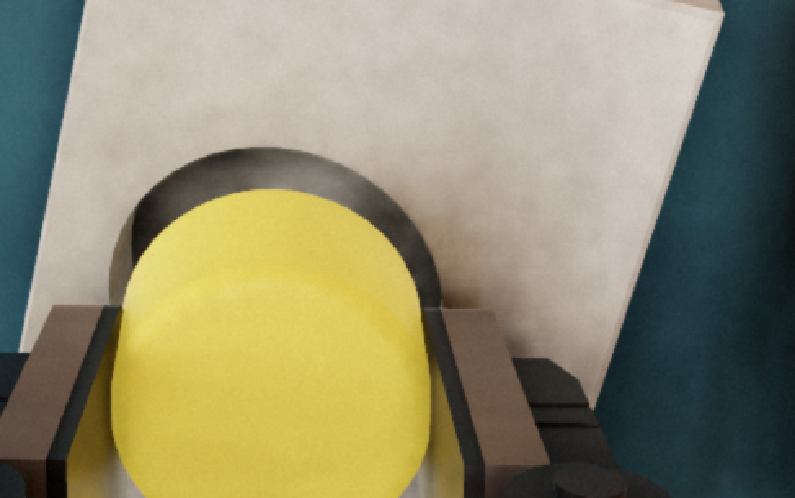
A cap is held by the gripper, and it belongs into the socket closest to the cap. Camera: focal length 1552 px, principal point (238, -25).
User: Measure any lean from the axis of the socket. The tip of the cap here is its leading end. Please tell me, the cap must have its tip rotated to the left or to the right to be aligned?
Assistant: To the right.
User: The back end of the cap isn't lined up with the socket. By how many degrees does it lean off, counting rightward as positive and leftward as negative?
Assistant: +8°
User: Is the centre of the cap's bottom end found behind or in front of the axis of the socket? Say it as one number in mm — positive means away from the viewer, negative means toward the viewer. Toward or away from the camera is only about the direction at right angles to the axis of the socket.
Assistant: 0.5
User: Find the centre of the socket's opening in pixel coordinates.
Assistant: (273, 303)
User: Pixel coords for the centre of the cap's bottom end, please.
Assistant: (271, 325)
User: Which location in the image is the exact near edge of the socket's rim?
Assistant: (316, 154)
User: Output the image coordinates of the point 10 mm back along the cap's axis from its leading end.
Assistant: (270, 376)
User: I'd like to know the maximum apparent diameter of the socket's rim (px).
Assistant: 339
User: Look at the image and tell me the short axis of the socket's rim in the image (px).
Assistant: 298
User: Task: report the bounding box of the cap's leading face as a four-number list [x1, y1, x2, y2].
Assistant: [123, 188, 420, 454]
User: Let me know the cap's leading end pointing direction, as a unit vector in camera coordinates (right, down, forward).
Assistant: [0.02, -0.29, 0.96]
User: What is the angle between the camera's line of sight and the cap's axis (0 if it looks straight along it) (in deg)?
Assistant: 29
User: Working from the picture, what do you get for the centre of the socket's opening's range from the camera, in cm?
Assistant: 16.8 cm
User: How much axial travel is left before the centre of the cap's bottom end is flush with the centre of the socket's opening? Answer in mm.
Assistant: 3.4 mm
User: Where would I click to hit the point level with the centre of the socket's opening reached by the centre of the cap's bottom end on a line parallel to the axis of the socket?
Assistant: (276, 309)
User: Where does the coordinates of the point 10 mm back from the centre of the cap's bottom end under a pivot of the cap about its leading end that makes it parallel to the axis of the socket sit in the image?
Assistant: (256, 376)
